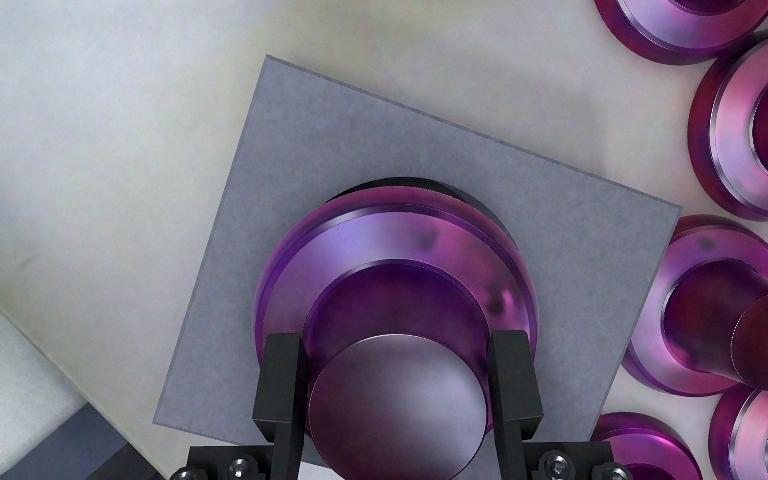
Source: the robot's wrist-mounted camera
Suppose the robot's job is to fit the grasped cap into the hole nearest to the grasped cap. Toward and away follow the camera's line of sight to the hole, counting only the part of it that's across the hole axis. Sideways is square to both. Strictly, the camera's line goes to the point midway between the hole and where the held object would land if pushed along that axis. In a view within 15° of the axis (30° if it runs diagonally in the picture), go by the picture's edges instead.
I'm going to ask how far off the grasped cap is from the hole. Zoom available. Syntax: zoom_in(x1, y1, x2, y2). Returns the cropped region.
zoom_in(160, 20, 620, 480)
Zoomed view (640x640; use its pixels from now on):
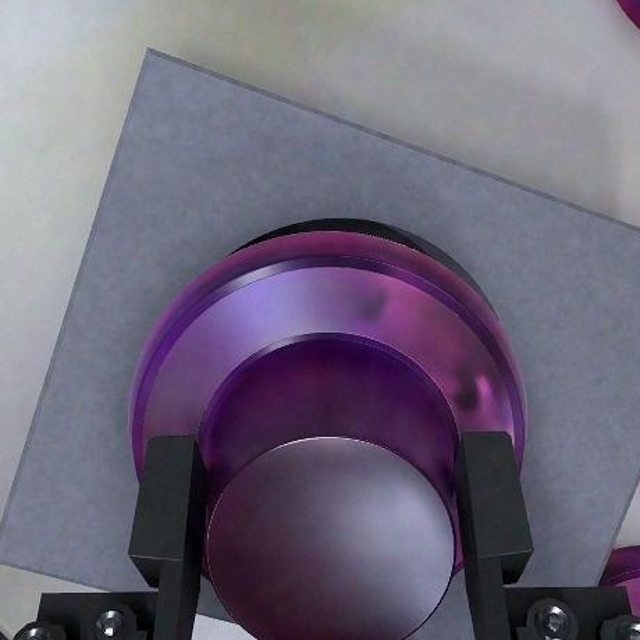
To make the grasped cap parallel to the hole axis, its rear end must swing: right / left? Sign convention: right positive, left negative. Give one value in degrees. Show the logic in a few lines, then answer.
Leading end at (327,428)
30 mm back along its center line: (329,499)
If it were straight, that would be at (352,484)
The difference has a component of 27.0 px left
At about 6.16 px/mm, that's 27.0 / 6.16 = 4.4 mm
Its rear end leans asin(4.4 / 30) = 8° that way, so its leading end points right
Answer: 8
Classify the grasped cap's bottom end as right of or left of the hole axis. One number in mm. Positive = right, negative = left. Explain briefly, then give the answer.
Leading end at (327,428), hole at (338,400)
Gap along the axis ≈ 18.1 mm
Pushed straight in, it lands at (316,403)
Its miss has a component of 21.1 px left
Scale that way ≈ 4.52 px/mm
Offset = 21.1 / 4.52 = 4.7 mm
Answer: -4.7
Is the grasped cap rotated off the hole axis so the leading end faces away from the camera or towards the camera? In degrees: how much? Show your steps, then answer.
Leading end at (327,428)
30 mm back along its center line: (329,499)
If it were straight, that would be at (352,484)
The difference has a component of 3.7 px away from the camera
At about 5.78 px/mm, that's 3.7 / 5.78 = 0.6 mm
Its rear end leans asin(0.6 / 30) = 1° that way, so its leading end points towards the camera
Answer: 1° towards
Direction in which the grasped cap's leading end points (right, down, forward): [0.01, -0.24, 0.97]
